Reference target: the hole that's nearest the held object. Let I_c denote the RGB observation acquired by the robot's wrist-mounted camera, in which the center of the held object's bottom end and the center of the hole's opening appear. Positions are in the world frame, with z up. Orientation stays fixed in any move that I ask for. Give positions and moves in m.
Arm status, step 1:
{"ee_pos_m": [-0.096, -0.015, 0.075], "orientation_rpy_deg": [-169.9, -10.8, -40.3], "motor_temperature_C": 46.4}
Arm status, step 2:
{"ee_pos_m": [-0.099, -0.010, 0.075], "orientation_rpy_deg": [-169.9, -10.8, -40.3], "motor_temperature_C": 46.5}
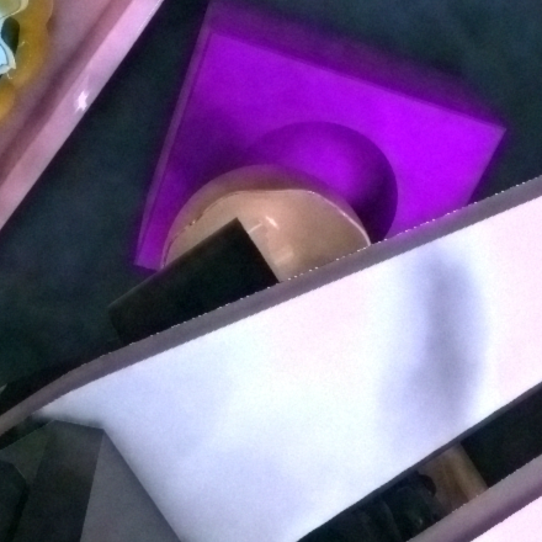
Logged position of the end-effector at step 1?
[-0.096, -0.015, 0.075]
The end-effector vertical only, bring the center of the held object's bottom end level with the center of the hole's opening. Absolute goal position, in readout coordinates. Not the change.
[-0.099, -0.010, 0.065]
